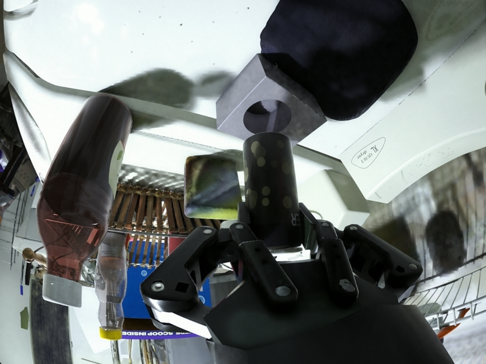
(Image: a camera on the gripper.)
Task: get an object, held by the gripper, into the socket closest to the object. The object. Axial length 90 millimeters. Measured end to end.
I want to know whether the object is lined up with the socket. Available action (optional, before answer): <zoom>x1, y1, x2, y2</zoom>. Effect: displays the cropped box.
<zoom>150, 60, 360, 270</zoom>
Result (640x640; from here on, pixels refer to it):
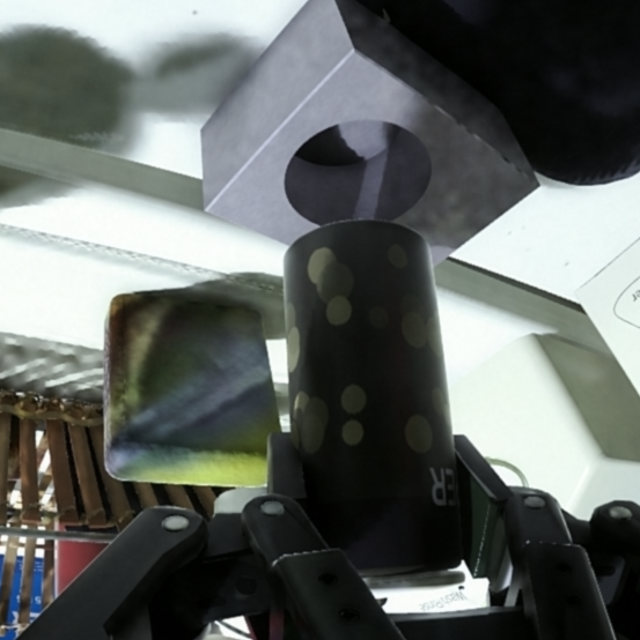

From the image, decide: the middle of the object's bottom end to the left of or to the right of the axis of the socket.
Left

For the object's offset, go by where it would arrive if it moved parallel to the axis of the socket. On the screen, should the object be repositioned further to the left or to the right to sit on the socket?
It should be repositioned further to the right.

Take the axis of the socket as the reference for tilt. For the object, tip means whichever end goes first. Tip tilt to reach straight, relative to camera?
14° away from the camera.

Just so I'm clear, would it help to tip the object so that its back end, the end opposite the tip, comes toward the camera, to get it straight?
Yes

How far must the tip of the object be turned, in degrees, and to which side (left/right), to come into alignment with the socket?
6 degrees, left

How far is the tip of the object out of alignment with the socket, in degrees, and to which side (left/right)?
6 degrees, right

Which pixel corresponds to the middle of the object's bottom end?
[355, 251]

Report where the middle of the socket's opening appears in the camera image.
[359, 179]

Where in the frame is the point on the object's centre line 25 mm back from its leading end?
[365, 336]

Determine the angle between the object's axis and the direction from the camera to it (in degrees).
64°

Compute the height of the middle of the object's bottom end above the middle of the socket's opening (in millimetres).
28 mm

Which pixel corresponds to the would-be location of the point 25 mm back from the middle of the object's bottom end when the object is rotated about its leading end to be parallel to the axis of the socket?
[372, 325]

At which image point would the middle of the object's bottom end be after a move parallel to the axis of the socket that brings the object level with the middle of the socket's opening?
[338, 184]
